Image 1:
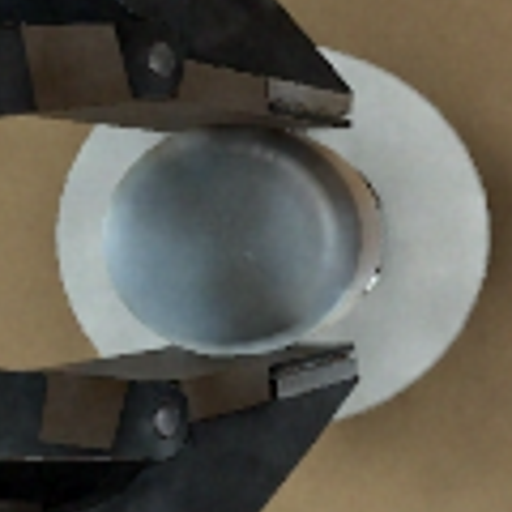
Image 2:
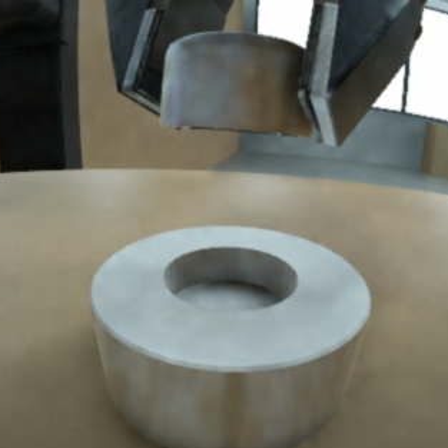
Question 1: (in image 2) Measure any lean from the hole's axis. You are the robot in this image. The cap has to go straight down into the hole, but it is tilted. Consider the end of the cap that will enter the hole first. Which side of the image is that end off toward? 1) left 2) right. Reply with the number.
1
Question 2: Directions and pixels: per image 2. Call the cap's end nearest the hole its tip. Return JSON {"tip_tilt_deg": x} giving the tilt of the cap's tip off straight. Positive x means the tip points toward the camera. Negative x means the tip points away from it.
{"tip_tilt_deg": 6}
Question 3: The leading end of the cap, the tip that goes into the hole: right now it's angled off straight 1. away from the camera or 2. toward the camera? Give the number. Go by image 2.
2
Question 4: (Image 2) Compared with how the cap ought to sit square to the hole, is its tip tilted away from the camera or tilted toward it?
Toward it
